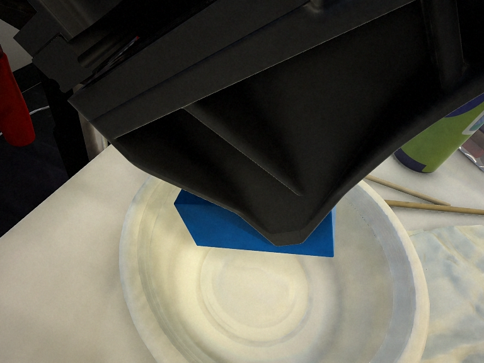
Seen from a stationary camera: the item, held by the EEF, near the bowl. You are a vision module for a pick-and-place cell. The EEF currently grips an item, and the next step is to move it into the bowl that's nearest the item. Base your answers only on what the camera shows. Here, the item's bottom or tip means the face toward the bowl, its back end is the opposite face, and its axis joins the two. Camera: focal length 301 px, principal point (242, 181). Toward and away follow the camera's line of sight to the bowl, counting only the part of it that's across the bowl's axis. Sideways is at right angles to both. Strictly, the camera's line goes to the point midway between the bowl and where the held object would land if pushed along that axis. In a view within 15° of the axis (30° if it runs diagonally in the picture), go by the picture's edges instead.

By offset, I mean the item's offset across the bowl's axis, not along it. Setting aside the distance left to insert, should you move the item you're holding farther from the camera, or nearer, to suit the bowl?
Farther

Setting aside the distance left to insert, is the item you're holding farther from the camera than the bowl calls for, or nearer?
Nearer

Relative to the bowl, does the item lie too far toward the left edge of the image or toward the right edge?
It lies too far toward the left edge.

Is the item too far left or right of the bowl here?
left

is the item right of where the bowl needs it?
no

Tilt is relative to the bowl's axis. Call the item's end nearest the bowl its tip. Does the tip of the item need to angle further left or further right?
Further left
